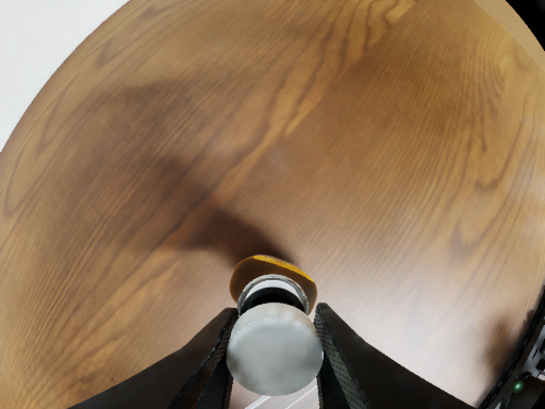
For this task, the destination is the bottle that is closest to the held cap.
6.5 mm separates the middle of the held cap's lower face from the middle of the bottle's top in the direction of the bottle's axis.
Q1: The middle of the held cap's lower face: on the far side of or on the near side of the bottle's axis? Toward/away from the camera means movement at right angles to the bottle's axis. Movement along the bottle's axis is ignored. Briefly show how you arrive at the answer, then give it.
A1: Leading end at (274, 342), bottle at (272, 318)
Gap along the axis ≈ 6.5 mm
Pushed straight on, it lands at (274, 336)
Its miss has a component of 17.5 px to the far side
Scale that way ≈ 2.44 px/mm
Offset = 17.5 / 2.44 = 7.2 mm
Final answer: far side

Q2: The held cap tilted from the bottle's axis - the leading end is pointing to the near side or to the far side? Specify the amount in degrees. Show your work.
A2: Leading end at (274, 342)
10 mm back along its center line: (274, 355)
If it were straight, that would be at (274, 353)
The difference has a component of 1.8 px to the far side
At about 2.72 px/mm, that's 1.8 / 2.72 = 0.7 mm
Its rear end leans asin(0.7 / 10) = 4° that way, so its leading end points to the near side
Final answer: near side, 4 degrees
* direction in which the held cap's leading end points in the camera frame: [-0.01, 0.09, 1.00]
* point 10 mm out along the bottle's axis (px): (272, 327)
